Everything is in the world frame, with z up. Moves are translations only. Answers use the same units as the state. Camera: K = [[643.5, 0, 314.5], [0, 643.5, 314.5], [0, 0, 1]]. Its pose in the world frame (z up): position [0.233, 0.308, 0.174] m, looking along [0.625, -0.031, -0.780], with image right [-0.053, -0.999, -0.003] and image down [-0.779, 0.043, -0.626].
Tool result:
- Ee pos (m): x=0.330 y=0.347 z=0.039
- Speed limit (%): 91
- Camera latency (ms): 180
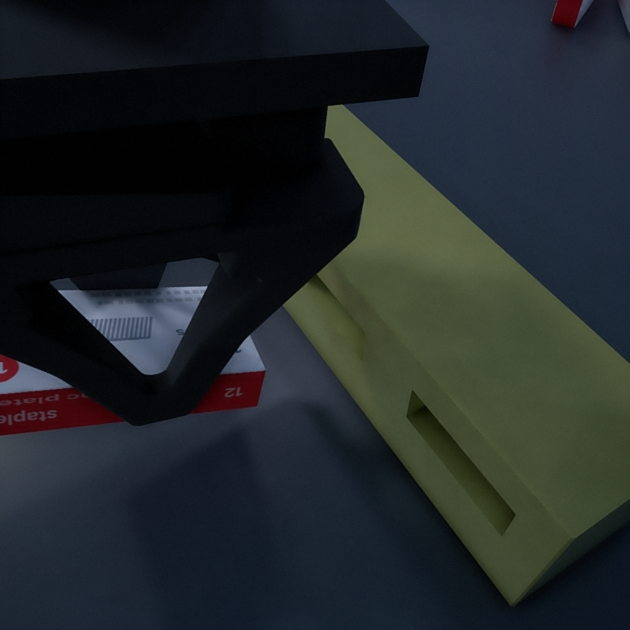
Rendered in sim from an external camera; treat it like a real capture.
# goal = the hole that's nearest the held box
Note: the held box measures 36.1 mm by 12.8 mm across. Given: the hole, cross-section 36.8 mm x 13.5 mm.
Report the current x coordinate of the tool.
0.330

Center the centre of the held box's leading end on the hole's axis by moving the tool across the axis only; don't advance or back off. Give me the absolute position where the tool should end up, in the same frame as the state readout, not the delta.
x=0.330 y=0.347 z=0.039
